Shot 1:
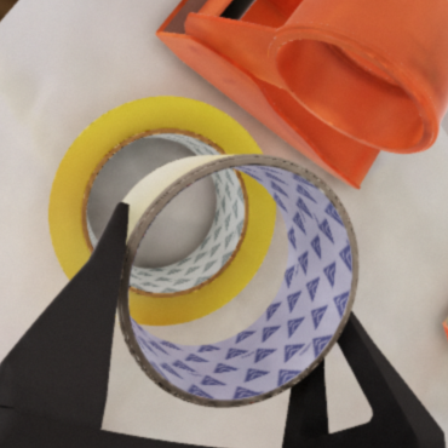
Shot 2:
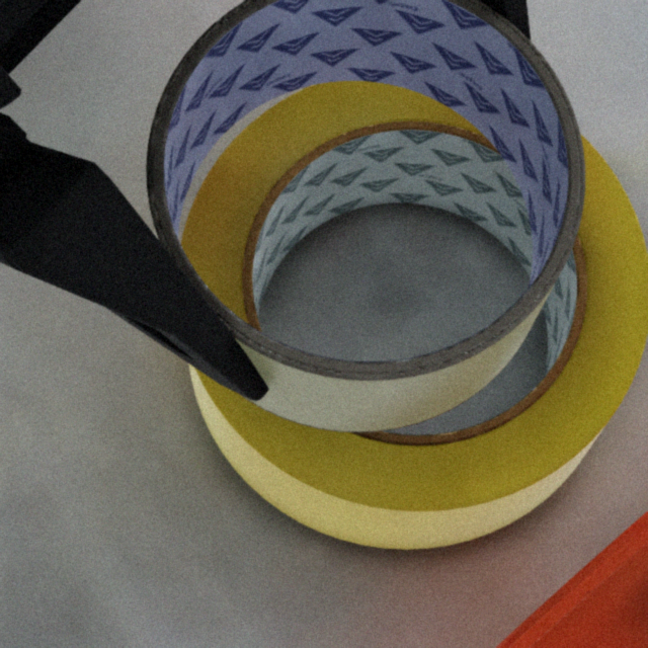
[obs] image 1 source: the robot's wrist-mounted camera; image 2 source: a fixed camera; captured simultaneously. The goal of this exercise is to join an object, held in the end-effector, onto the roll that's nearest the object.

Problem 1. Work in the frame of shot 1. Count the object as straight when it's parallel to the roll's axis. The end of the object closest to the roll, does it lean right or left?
It leans left.
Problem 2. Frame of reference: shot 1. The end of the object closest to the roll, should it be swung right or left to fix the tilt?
It should be swung right.
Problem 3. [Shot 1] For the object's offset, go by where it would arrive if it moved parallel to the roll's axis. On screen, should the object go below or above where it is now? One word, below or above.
above
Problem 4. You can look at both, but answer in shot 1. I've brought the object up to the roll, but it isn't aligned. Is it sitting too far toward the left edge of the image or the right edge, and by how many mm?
The right edge, 8.5 mm
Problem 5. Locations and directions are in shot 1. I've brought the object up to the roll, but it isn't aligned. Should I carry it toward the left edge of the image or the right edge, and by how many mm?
The left edge, 8.5 mm
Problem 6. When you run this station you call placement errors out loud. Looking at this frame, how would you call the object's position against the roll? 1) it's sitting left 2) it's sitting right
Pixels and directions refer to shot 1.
2
